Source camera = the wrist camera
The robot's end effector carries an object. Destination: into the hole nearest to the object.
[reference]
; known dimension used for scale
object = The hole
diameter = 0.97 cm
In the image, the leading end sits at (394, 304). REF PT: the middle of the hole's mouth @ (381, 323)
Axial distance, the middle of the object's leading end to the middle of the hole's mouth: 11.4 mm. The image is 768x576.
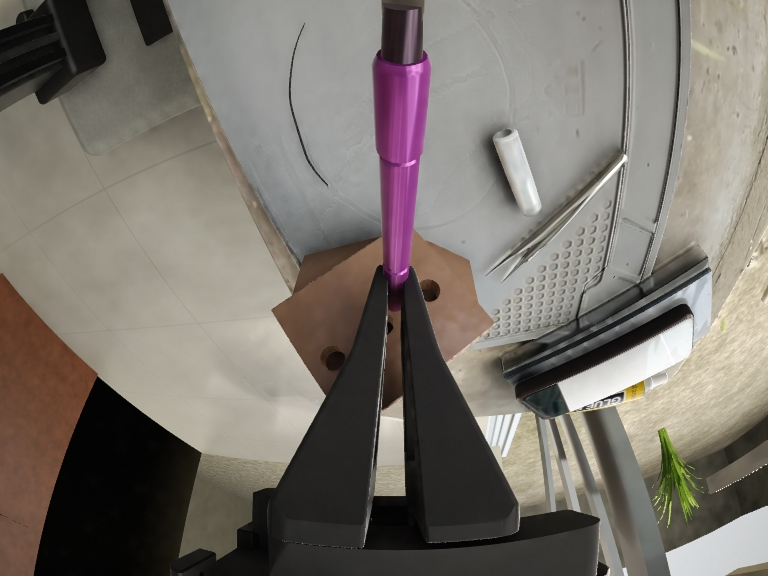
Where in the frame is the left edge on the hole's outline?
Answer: (369, 324)

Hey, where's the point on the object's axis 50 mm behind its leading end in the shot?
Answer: (397, 226)

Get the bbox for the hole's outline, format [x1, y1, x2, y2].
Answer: [369, 311, 394, 336]

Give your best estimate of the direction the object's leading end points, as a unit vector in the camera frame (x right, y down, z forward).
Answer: [0.02, 0.41, 0.91]

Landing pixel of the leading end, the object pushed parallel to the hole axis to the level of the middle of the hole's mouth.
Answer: (394, 313)

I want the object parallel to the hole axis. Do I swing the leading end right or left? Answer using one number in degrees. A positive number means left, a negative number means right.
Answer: -0.9

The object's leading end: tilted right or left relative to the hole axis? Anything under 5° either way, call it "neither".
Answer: neither

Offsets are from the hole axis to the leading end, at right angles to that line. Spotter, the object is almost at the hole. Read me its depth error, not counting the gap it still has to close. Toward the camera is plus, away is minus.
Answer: -3.8 mm

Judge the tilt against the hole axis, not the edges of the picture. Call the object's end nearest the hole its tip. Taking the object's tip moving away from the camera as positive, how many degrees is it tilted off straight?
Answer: -3.3°

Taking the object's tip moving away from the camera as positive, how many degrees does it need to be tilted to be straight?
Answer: 3.3°

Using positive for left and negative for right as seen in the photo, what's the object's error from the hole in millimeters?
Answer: -5.4 mm
